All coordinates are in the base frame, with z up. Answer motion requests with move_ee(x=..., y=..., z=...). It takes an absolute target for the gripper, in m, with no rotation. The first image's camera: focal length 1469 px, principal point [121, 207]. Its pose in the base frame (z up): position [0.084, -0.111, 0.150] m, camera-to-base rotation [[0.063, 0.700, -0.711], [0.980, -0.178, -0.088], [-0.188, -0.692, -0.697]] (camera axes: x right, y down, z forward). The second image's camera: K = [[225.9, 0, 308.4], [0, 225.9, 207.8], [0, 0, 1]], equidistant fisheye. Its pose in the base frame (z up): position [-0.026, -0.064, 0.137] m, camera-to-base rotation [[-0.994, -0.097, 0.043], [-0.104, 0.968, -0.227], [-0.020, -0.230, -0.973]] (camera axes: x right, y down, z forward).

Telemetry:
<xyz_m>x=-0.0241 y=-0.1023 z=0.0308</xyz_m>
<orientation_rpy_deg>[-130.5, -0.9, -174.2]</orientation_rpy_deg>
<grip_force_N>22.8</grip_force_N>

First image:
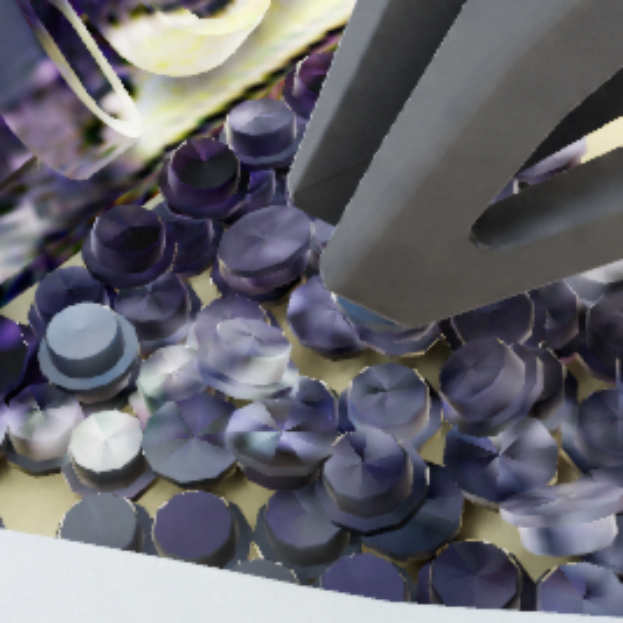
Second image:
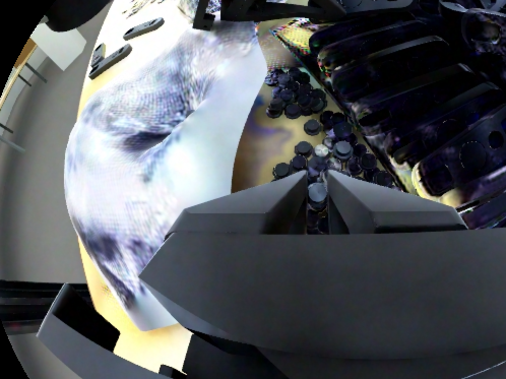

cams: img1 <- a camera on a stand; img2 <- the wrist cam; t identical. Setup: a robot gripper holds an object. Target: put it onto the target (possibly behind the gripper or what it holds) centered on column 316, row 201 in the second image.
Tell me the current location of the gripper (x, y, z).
x=-0.0241 y=-0.1023 z=0.0308
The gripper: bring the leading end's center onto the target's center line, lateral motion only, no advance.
move_ee(x=-0.0238, y=-0.1038, z=0.0308)
